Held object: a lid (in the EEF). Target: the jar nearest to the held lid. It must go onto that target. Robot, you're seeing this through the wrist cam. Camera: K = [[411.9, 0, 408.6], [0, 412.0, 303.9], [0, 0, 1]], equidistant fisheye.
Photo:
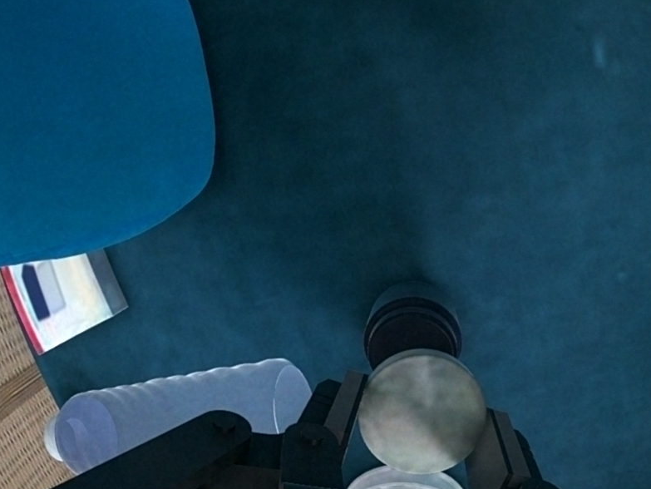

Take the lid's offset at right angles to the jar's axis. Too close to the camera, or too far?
Too far.
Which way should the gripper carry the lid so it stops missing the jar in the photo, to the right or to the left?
It should carry it to the left.
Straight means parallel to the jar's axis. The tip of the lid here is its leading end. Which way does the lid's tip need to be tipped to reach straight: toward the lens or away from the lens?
Toward the lens, by 14.6°.
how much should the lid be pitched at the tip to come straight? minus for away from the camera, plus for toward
+14.6°
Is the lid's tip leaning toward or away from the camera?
It's leaning away from the camera.
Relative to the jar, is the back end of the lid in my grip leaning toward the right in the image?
Yes
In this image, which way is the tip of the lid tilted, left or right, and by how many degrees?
Left, 2.2 degrees
